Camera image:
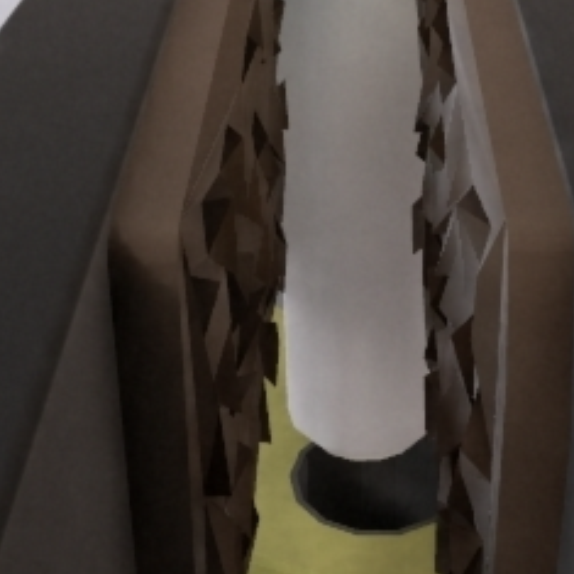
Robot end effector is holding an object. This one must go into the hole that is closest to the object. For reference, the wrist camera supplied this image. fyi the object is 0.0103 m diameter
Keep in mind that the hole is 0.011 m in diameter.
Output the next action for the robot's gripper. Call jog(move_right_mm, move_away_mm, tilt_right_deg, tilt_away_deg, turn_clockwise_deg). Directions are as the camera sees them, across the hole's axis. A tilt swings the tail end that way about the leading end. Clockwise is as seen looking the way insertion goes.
jog(0.8, 0.1, 0, -4, 0)
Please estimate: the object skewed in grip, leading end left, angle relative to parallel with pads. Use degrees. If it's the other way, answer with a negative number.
-1
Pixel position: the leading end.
[366, 433]
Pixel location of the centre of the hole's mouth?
[378, 474]
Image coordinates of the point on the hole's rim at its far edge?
[377, 423]
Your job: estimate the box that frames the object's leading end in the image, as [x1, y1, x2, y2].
[296, 396, 436, 474]
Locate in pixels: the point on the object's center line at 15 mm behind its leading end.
[362, 224]
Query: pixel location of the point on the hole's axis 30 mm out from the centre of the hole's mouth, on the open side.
[374, 58]
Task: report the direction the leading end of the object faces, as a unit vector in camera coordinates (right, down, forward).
[0.01, 0.96, 0.29]
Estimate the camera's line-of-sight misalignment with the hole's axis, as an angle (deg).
51°
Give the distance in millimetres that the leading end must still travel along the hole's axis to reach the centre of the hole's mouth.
3 mm
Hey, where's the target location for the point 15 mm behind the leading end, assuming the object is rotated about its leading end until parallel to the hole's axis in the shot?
[363, 233]
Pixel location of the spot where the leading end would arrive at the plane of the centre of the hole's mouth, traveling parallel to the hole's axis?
[367, 475]
